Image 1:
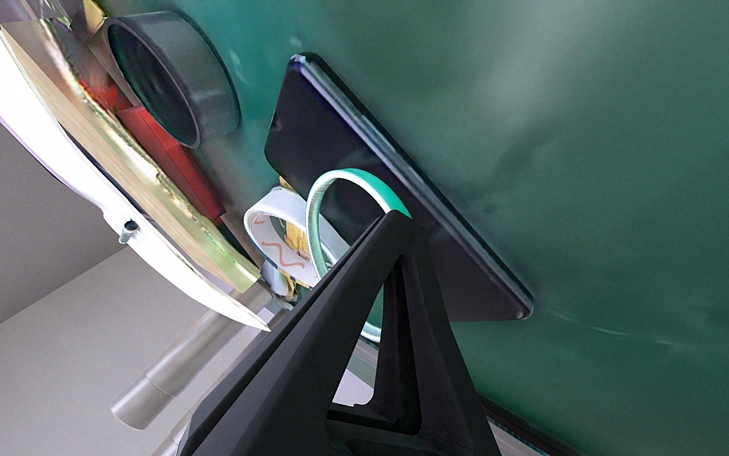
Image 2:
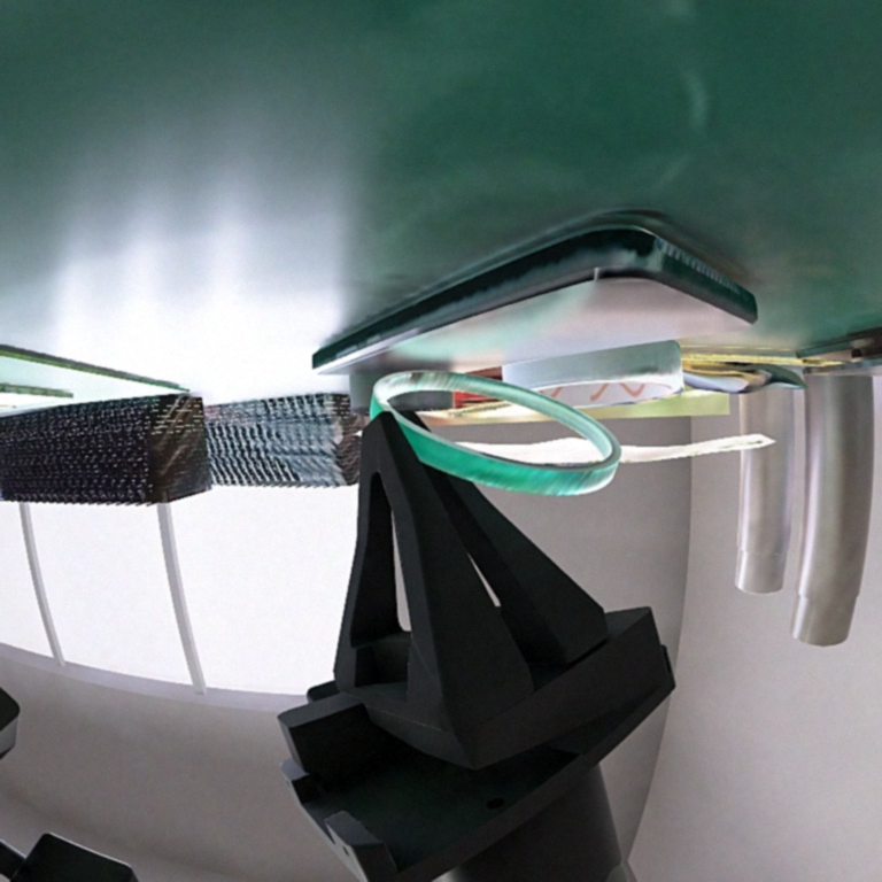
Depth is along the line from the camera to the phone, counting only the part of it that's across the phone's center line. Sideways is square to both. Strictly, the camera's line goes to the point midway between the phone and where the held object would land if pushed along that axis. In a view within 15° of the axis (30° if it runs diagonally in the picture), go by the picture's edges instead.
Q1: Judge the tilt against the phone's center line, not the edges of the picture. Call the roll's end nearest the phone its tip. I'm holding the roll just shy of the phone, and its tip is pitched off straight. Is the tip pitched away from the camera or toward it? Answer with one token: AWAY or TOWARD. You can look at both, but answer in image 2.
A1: TOWARD
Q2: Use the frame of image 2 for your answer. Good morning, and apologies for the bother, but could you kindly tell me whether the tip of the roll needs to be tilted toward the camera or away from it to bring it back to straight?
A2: Away
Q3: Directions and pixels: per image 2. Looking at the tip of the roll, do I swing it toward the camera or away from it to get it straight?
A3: Away
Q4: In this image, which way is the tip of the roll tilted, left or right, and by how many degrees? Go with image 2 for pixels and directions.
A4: Right, 17.0 degrees
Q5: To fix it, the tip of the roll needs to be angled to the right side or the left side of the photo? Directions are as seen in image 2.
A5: It needs to be angled to the left side.
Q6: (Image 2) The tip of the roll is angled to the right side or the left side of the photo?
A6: It is angled to the right side.
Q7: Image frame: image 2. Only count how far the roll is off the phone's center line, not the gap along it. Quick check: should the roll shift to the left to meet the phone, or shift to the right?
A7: It should shift to the left.
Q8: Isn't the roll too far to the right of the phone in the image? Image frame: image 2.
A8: Yes
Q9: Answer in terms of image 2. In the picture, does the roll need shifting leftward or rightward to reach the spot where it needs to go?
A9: It needs shifting leftward.
